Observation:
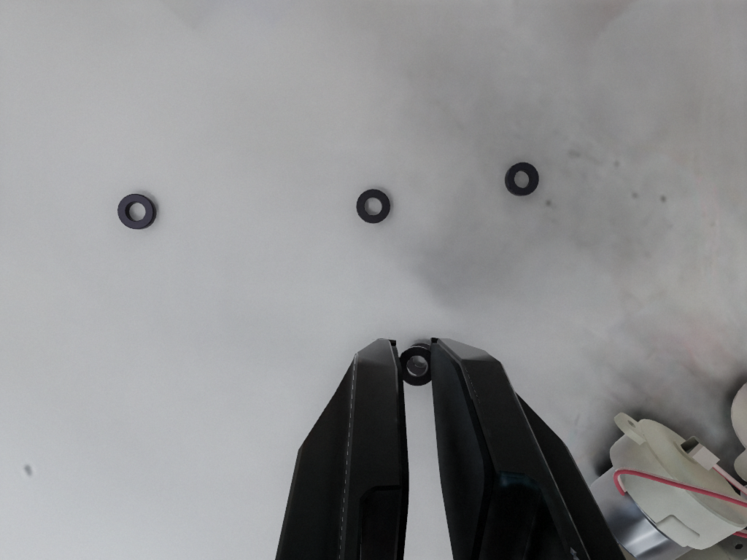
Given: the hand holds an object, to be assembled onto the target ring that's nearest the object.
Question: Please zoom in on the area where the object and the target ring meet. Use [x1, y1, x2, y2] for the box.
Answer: [360, 280, 490, 410]
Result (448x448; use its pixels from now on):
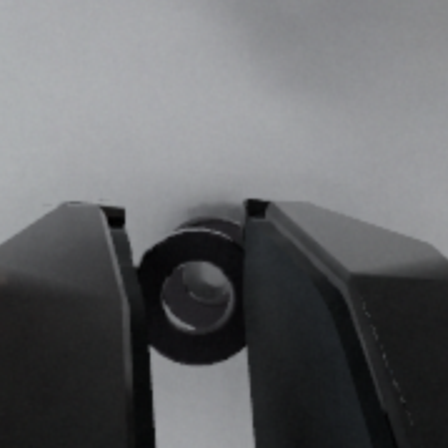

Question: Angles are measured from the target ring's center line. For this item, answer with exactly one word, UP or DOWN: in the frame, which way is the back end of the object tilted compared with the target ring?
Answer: UP

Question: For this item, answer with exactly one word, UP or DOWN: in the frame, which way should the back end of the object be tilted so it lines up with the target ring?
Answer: DOWN

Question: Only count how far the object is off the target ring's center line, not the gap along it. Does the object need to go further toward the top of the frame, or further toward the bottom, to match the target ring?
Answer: Further toward the bottom

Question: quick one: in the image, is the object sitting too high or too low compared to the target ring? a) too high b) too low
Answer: a

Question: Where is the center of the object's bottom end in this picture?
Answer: (195, 294)

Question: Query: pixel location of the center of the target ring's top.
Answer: (214, 275)

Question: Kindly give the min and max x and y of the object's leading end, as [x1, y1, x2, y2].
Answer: [129, 227, 261, 361]

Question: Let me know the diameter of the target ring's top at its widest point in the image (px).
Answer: 113 px

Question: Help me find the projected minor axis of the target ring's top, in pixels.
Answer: 110 px

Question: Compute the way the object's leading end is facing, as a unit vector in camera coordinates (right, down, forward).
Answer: [0.01, 0.05, 1.00]

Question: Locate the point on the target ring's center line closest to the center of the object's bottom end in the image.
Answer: (259, 338)

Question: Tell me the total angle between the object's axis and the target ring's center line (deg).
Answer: 8.6°

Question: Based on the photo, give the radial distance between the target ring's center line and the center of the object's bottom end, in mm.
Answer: 5.7 mm
